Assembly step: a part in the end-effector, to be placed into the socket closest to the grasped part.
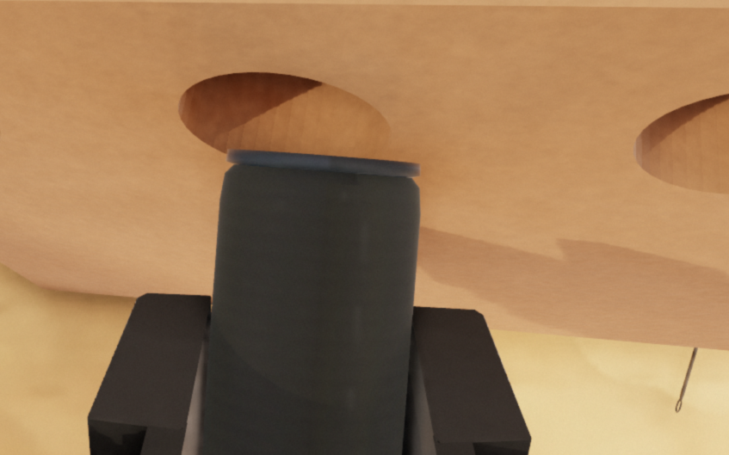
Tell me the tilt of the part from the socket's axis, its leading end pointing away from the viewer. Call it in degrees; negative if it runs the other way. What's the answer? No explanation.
-23

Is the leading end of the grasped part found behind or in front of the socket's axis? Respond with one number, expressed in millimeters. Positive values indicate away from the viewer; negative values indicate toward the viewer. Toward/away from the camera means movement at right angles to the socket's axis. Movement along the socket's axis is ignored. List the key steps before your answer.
Leading end at (323, 156), socket at (284, 127)
Gap along the axis ≈ 5.1 mm
Pushed straight in, it lands at (330, 111)
Its miss has a component of 22.3 px toward the viewer
Scale that way ≈ 4.2 px/mm
Offset = 22.3 / 4.2 = 5.3 mm
Answer: -5.3

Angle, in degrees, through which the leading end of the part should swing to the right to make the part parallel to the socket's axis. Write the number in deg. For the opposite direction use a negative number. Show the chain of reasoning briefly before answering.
Leading end at (323, 156)
20 mm back along its center line: (308, 353)
If it were straight, that would be at (295, 353)
The difference has a component of 15.7 px to the right
At about 10.36 px/mm, that's 15.7 / 10.36 = 1.5 mm
Its tail end leans asin(1.5 / 20) = 4° that way, so its leading end points to the left
Answer: +4

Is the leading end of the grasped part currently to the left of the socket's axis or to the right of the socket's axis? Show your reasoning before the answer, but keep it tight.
Leading end at (323, 156), socket at (284, 127)
Gap along the axis ≈ 5.1 mm
Pushed straight in, it lands at (330, 111)
Its miss has a component of 42.4 px to the right
Scale that way ≈ 9.44 px/mm
Offset = 42.4 / 9.44 = 4.5 mm
Answer: right

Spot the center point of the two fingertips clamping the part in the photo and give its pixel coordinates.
(307, 363)

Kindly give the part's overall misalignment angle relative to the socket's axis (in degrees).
23
